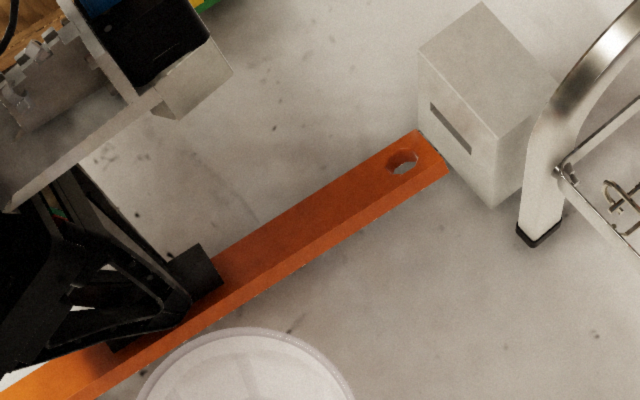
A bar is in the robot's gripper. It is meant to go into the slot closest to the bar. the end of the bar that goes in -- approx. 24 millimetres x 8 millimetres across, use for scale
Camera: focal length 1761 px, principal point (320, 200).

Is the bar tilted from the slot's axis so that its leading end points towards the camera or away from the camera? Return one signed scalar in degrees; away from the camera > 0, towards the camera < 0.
-5
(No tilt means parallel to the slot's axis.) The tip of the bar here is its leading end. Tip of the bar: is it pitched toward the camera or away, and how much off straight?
Toward, 5°
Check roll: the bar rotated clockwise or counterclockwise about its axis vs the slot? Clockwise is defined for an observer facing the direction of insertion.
Counterclockwise
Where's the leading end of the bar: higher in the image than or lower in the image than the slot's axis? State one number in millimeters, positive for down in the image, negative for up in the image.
2.3
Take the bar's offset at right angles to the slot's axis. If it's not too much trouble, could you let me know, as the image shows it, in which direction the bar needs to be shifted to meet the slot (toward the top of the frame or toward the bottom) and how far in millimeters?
Toward the top of the frame, 2.3 mm
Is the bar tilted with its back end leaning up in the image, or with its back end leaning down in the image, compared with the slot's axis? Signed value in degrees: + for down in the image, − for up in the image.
-5
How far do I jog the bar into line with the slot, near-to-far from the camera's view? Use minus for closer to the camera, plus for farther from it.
+2.5 mm
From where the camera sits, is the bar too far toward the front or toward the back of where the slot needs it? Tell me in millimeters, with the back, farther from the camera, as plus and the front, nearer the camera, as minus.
-2.5 mm
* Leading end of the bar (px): (432, 150)
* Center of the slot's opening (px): (450, 128)
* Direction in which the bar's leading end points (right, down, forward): [0.84, -0.53, 0.08]
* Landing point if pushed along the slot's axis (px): (455, 132)
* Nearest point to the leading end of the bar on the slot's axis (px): (427, 146)
